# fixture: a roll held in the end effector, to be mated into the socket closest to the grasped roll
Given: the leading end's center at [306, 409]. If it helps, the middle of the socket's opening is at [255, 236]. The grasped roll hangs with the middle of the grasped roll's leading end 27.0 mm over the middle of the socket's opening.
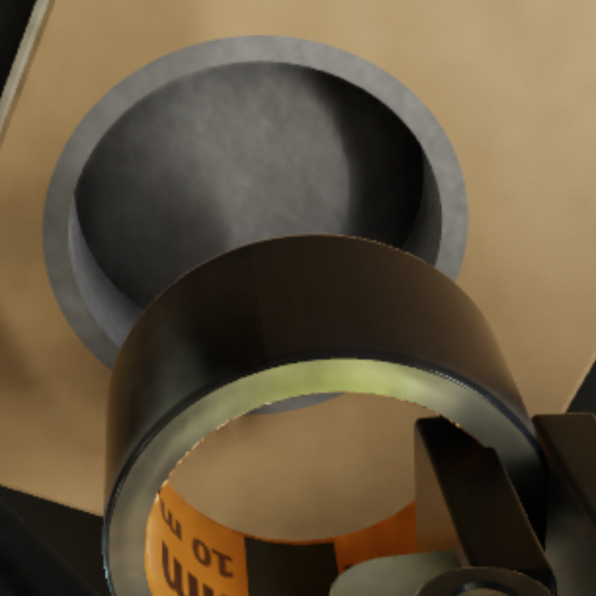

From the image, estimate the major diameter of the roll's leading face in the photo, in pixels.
402
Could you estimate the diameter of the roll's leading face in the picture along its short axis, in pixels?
334
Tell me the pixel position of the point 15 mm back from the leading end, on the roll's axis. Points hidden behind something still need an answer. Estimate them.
[317, 486]
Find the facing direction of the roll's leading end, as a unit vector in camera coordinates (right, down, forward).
[0.00, -0.42, 0.91]
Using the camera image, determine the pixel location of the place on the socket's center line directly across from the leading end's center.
[269, 342]
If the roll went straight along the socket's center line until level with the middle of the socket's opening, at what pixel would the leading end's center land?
[288, 297]
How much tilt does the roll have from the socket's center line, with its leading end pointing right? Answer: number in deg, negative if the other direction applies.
0.5
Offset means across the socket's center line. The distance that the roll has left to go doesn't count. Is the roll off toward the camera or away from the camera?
away from the camera
